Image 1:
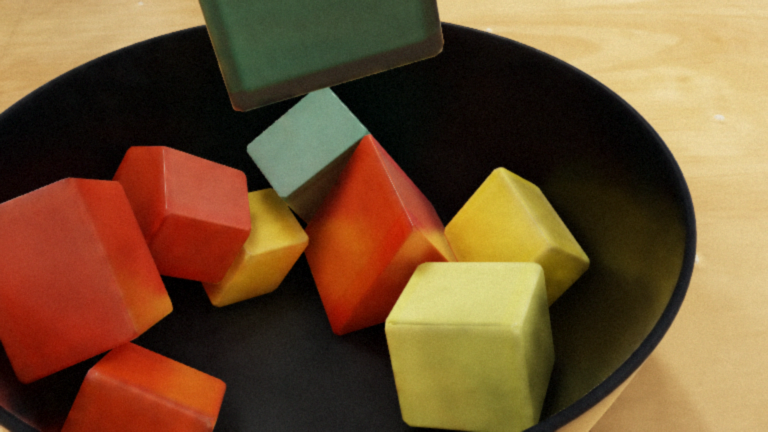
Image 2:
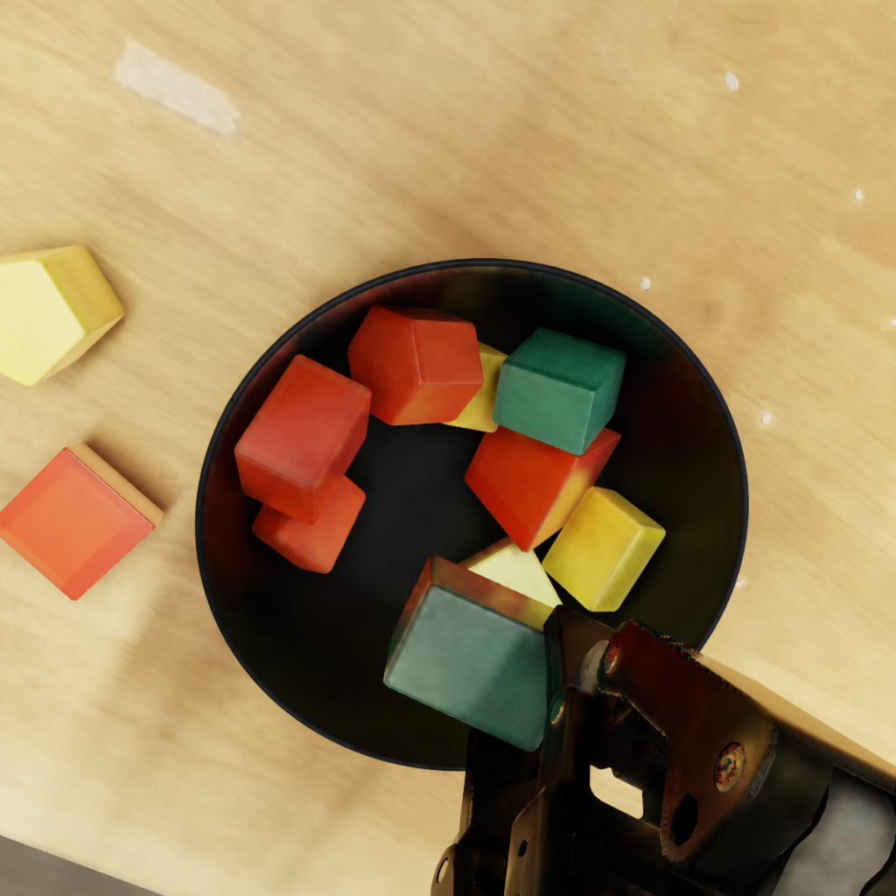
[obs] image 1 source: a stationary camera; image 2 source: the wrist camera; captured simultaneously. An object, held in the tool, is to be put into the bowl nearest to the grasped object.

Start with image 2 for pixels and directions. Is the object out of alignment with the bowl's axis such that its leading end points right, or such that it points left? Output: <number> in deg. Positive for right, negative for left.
1

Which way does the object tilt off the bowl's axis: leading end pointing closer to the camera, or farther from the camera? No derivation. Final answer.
Farther

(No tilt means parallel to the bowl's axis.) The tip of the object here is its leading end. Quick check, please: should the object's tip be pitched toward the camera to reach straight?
Yes

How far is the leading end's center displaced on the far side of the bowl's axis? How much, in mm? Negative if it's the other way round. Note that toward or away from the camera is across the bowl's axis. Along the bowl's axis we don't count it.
10
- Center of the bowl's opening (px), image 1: (315, 157)
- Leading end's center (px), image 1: (329, 63)
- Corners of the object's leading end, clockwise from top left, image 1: (224, 71), (405, 20), (448, 54), (235, 116)
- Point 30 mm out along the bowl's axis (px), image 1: (307, 38)
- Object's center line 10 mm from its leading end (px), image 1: (317, 13)
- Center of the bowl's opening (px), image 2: (478, 541)
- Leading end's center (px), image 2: (476, 624)
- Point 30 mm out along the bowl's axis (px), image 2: (489, 587)
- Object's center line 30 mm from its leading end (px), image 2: (481, 661)
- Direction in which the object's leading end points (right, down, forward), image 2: [0.00, -0.09, 1.00]
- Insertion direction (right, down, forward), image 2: [-0.07, -0.31, 0.95]
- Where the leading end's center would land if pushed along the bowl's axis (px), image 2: (466, 575)
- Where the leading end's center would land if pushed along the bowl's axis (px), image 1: (335, 184)
